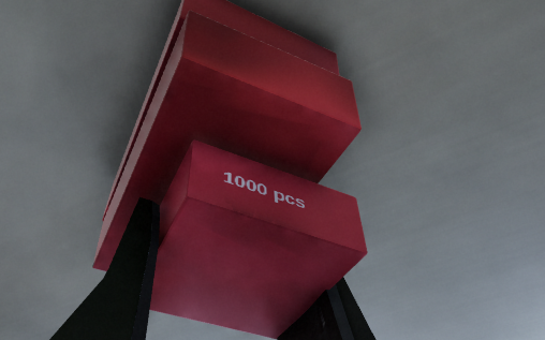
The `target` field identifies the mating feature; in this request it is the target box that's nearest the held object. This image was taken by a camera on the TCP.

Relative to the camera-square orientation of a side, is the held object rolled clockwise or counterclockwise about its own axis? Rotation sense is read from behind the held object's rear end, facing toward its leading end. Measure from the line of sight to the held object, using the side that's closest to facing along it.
Clockwise

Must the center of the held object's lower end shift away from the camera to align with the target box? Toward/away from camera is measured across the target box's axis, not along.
No

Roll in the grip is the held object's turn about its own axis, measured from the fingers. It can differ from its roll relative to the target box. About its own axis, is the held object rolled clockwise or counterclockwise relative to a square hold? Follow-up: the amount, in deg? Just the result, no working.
0°

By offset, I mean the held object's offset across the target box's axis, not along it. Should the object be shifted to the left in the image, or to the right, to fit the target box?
It should be shifted to the left.

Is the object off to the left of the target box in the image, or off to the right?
It's off to the right.

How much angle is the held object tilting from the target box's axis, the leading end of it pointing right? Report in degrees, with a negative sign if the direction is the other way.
0
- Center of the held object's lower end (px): (240, 225)
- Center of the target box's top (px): (207, 209)
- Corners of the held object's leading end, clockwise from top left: (193, 137), (356, 196), (274, 287), (136, 250)
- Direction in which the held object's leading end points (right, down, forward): [-0.01, -0.74, 0.67]
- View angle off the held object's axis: 48°
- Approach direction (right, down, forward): [-0.01, -0.74, 0.67]
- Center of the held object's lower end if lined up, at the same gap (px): (207, 214)
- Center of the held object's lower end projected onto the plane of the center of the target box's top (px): (240, 220)
